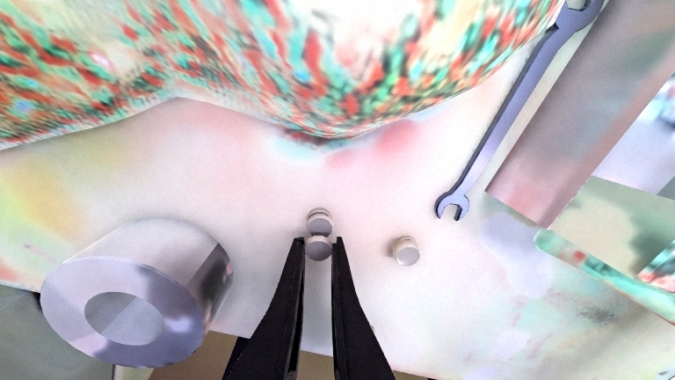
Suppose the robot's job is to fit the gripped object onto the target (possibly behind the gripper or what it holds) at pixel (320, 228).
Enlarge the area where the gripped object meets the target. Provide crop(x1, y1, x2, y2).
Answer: crop(280, 200, 380, 300)
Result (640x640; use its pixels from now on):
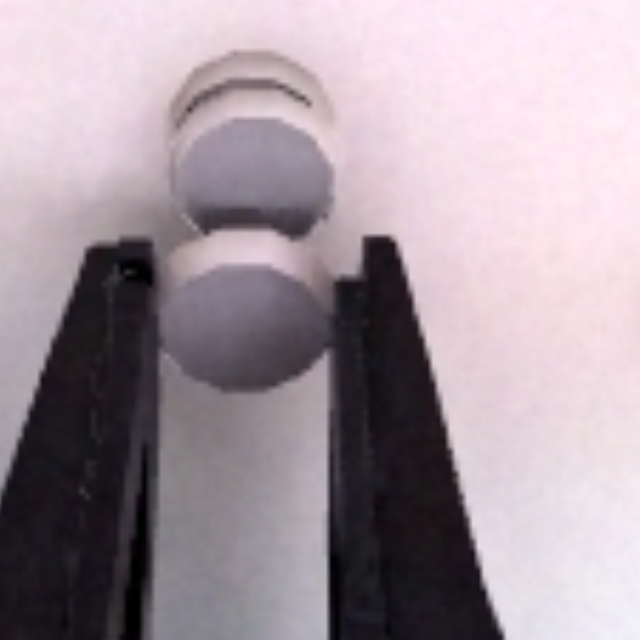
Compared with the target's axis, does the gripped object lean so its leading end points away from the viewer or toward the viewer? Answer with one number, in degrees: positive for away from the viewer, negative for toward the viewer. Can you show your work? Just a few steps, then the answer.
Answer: Leading end at (245,294)
10 mm back along its center line: (241,376)
If it were straight, that would be at (240,367)
The difference has a component of 9.2 px away from the viewer
At about 10.03 px/mm, that's 9.2 / 10.03 = 0.9 mm
Its back end leans asin(0.9 / 10) = 5° that way, so its leading end points toward the viewer
Answer: -5
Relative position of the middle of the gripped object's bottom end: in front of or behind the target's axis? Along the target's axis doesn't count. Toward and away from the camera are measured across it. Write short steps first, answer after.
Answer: Leading end at (245,294), target at (255,183)
Gap along the axis ≈ 8.4 mm
Pushed straight on, it lands at (249,240)
Its miss has a component of 56.6 px away from the viewer
Scale that way ≈ 9.31 px/mm
Offset = 56.6 / 9.31 = 6.1 mm
Answer: behind
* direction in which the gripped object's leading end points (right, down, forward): [-0.04, -0.46, 0.89]
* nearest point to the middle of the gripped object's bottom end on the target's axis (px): (251,235)
